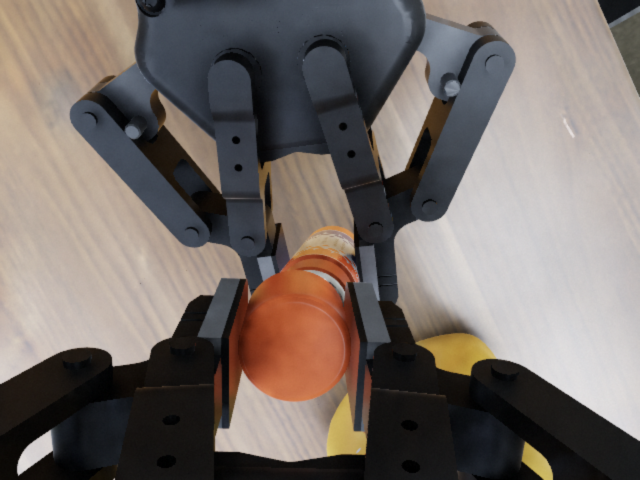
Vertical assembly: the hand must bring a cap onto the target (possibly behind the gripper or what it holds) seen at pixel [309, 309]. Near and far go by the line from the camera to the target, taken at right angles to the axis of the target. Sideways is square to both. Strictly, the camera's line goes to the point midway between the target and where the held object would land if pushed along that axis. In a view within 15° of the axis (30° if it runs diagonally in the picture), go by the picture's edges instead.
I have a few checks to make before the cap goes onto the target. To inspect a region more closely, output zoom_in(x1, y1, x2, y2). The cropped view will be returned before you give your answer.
zoom_in(240, 220, 430, 410)
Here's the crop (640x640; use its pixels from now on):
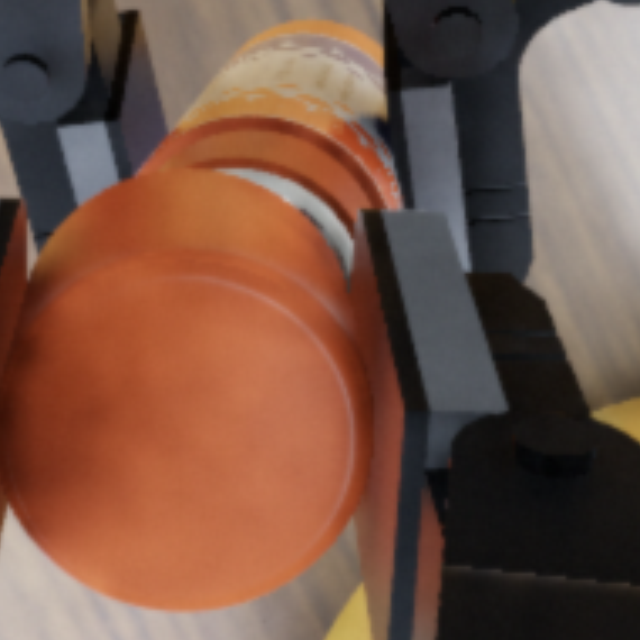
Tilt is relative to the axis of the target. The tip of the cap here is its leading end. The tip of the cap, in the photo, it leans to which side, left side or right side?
left
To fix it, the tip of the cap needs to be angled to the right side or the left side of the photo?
It needs to be angled to the right side.
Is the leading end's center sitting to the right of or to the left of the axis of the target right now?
left
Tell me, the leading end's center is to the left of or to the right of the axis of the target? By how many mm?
2.4 mm left
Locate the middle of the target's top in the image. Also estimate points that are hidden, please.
(232, 302)
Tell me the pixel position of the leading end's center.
(187, 328)
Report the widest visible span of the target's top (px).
259
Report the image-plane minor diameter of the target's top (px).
248
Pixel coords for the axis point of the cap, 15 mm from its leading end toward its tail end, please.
(185, 393)
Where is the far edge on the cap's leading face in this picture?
(116, 470)
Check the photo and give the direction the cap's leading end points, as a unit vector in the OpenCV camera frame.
[-0.03, -0.19, 0.98]
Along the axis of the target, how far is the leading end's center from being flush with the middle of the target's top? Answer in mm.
9.5 mm
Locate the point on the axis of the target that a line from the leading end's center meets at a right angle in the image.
(218, 331)
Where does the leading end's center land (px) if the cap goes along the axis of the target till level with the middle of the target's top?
(202, 299)
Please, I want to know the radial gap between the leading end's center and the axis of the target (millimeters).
2.6
